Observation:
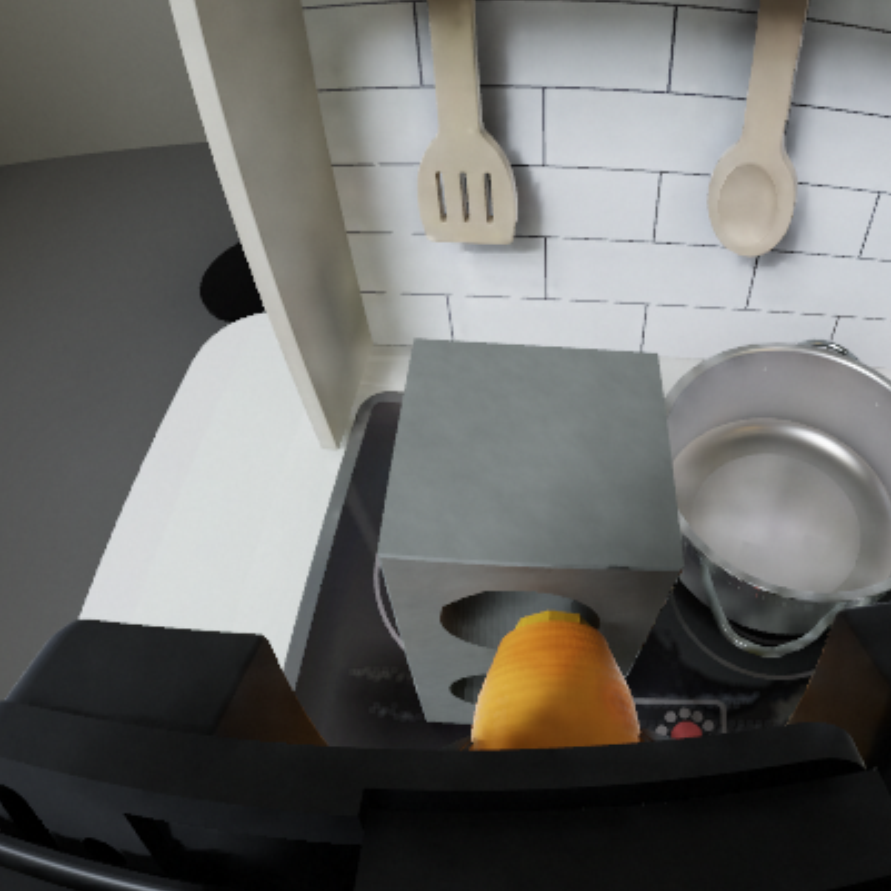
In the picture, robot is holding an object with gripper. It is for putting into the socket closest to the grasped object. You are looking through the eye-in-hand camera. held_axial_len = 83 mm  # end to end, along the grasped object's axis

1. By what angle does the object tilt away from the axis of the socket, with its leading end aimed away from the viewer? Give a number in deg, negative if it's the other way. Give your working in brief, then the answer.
If it were straight, the object would be seen about 68° from end-on
It's seen about 60° from end-on
Its rear end leans 68 - 60 = 8° toward the viewer, so its leading end points away from the viewer
=> 8
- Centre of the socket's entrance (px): (519, 623)
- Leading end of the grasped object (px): (552, 629)
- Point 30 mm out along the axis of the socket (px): (516, 744)
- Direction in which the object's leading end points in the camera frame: [-0.04, -0.63, 0.78]
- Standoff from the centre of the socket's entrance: 1.7 mm
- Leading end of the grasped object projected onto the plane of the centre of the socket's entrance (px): (552, 623)
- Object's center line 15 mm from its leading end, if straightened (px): (552, 689)
